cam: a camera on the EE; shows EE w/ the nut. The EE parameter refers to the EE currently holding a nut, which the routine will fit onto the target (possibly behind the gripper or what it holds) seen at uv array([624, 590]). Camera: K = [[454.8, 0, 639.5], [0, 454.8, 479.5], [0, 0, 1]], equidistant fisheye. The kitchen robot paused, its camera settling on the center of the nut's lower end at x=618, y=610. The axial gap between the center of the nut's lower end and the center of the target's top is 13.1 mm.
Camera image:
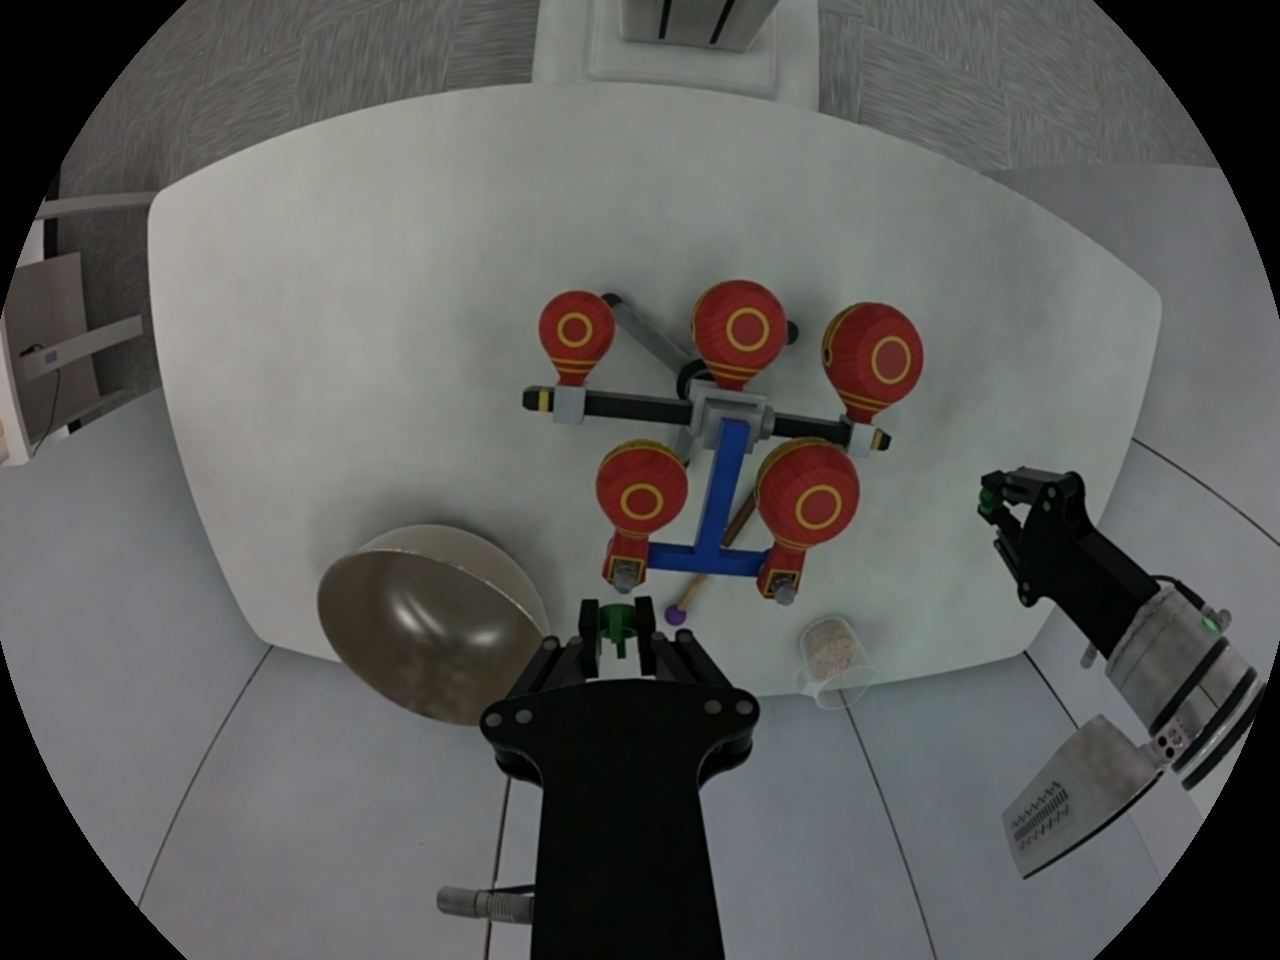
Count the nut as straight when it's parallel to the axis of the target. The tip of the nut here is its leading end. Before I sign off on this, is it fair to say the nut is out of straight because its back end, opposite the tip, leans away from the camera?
Yes
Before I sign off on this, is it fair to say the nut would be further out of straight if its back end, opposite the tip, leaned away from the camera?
Yes
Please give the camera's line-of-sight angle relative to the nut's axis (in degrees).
69 deg
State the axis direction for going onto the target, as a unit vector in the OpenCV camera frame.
[-0.03, -0.45, 0.89]
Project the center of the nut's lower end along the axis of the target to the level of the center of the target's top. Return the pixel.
x=618, y=590
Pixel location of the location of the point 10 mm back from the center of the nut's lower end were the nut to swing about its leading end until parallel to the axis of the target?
x=617, y=626
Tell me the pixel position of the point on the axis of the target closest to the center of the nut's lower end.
x=624, y=610
